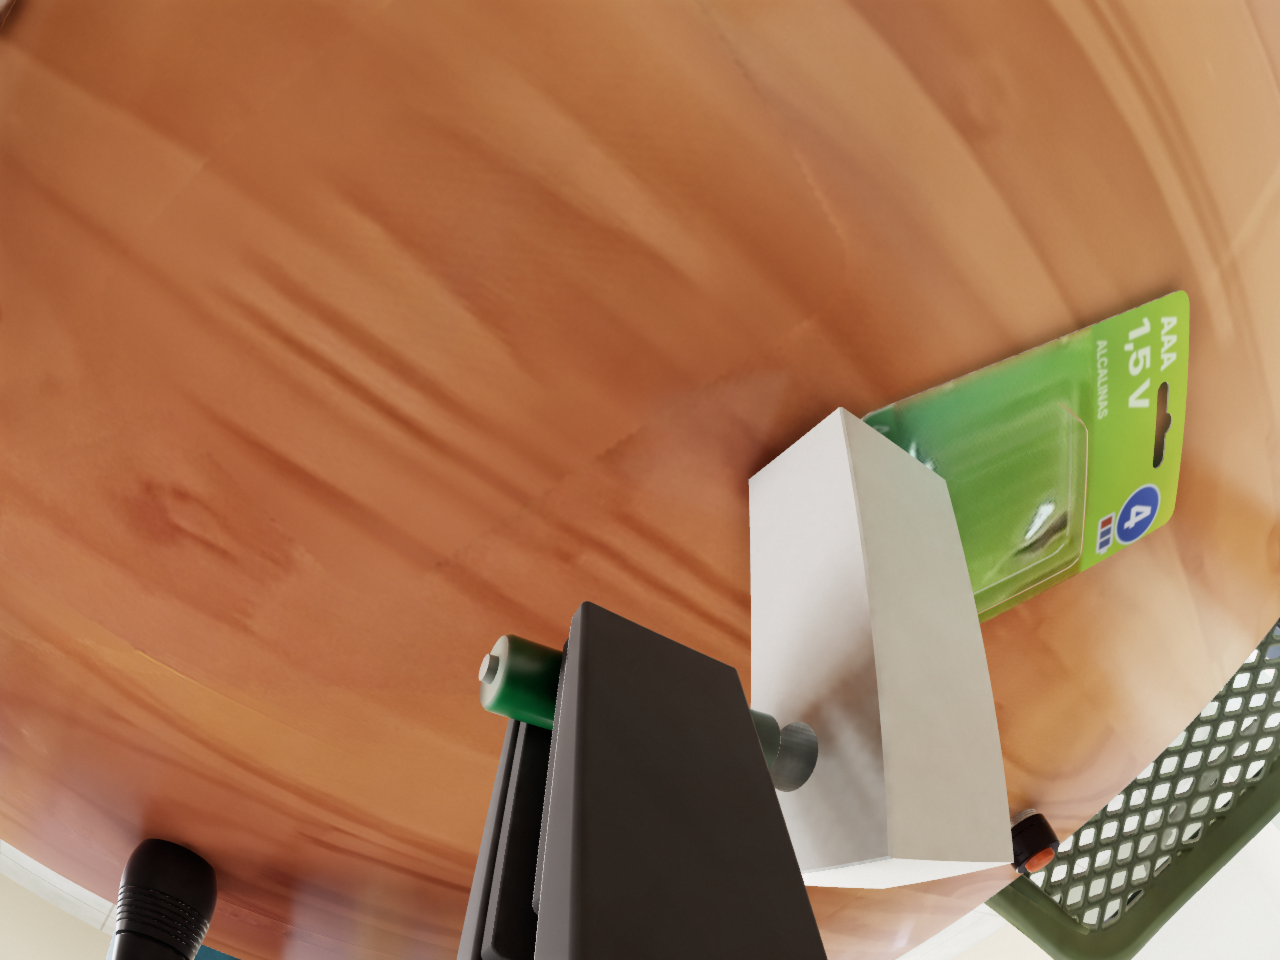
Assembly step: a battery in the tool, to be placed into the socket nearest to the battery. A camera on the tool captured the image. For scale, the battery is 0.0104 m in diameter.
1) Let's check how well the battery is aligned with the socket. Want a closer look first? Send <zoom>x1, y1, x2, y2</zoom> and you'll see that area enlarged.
<zoom>710, 700, 860, 850</zoom>
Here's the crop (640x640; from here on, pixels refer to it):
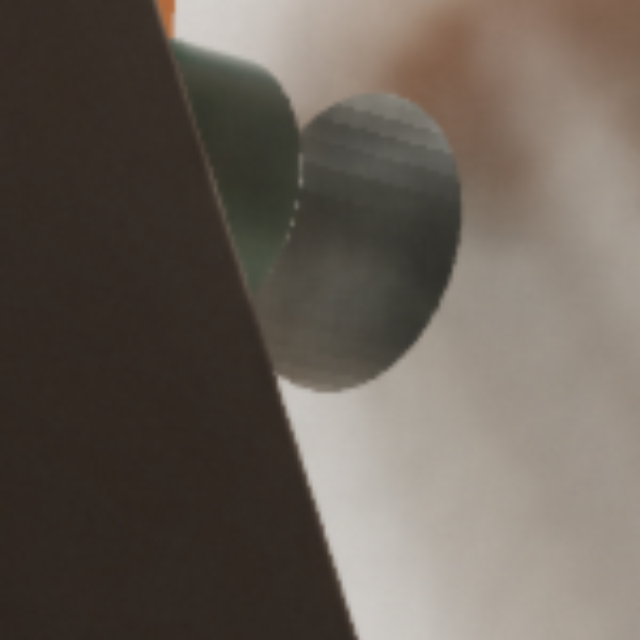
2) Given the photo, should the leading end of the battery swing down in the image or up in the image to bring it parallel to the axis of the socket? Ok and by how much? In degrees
down, 1°
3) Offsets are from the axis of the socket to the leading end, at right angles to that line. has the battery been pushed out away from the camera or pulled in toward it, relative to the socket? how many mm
pushed out away from the camera, 1 mm
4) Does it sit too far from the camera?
Yes.
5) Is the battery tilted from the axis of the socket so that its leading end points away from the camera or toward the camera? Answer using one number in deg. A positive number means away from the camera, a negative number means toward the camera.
-1
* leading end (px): x=214, y=196
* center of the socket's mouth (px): x=348, y=241
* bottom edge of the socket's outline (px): x=304, y=389
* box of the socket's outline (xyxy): [242, 93, 461, 392]
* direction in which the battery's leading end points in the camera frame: [0.85, 0.39, 0.35]
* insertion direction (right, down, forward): [0.83, 0.41, 0.37]
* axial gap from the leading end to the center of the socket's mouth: 6 mm
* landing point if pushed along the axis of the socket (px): x=336, y=228
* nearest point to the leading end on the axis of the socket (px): x=225, y=211
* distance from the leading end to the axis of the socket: 1 mm
